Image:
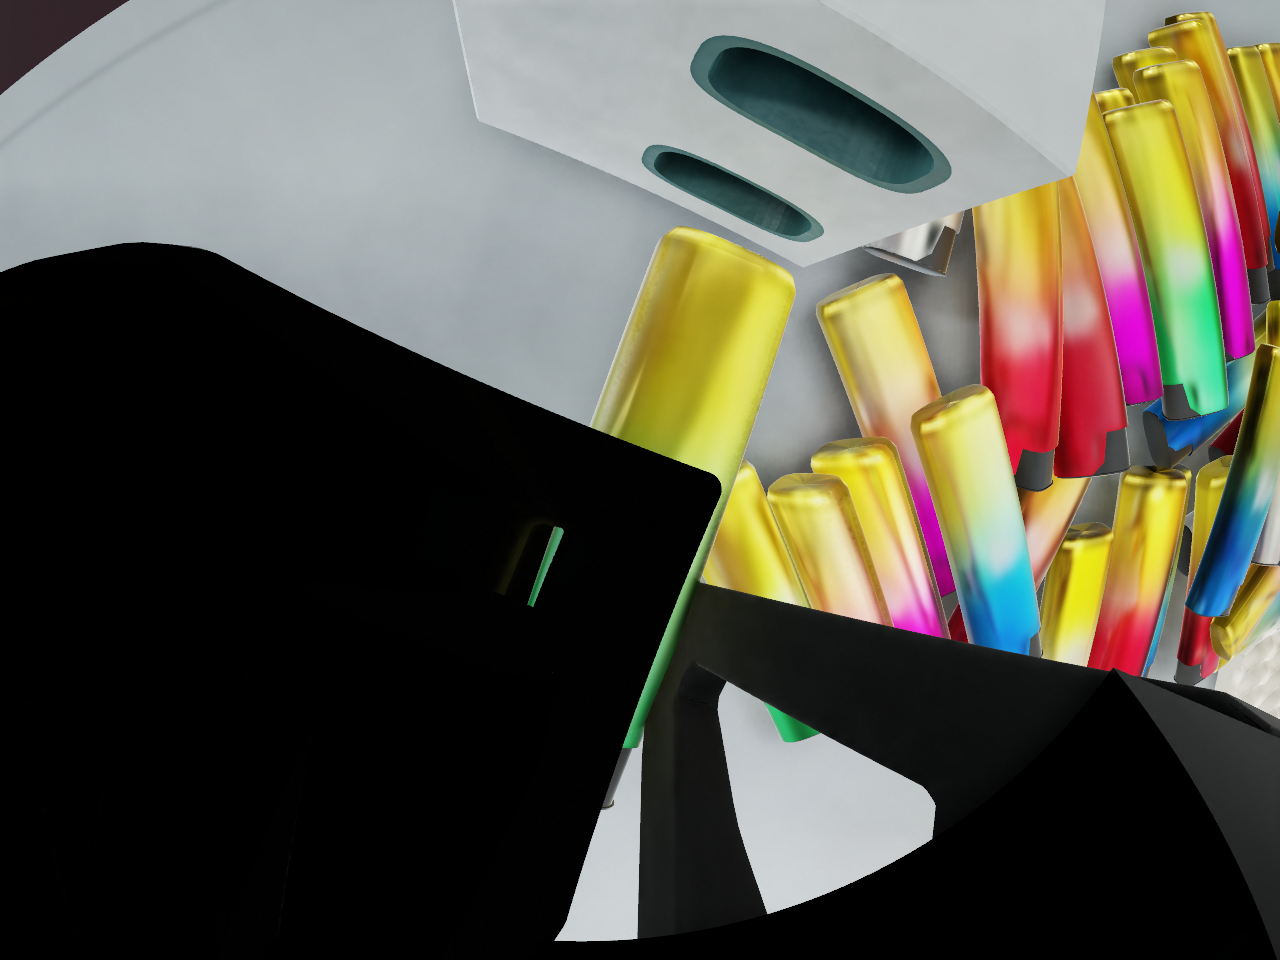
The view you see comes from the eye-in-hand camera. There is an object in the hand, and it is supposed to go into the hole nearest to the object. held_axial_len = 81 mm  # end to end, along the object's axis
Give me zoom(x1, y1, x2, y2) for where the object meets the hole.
zoom(490, 130, 910, 550)
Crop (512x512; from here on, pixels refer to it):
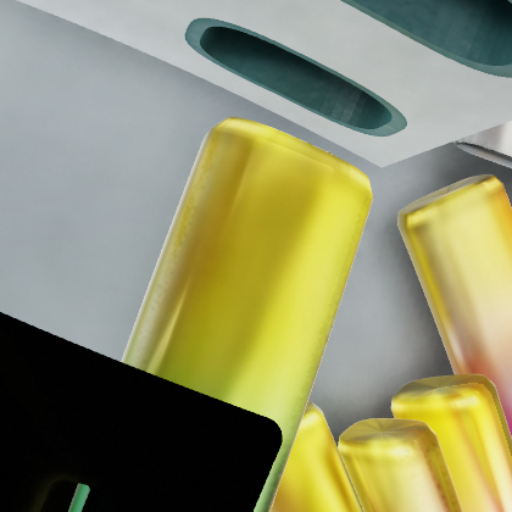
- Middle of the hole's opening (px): (295, 79)
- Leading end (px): (294, 151)
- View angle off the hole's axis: 69 degrees
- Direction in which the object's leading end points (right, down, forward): [0.33, -0.94, 0.04]
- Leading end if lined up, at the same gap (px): (270, 136)
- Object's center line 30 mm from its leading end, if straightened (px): (194, 384)
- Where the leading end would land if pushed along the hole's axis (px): (319, 94)
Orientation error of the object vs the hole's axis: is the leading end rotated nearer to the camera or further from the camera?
Further
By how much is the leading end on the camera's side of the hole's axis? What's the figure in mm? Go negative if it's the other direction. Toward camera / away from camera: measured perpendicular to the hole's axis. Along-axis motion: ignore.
-1.4
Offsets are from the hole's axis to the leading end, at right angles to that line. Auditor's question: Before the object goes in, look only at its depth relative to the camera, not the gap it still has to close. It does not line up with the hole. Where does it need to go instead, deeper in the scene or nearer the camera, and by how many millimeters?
Nearer the camera, 1.4 mm
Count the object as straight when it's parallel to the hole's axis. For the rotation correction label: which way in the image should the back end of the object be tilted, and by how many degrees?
Left, 4°
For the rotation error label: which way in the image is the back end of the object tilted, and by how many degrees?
Right, 4°
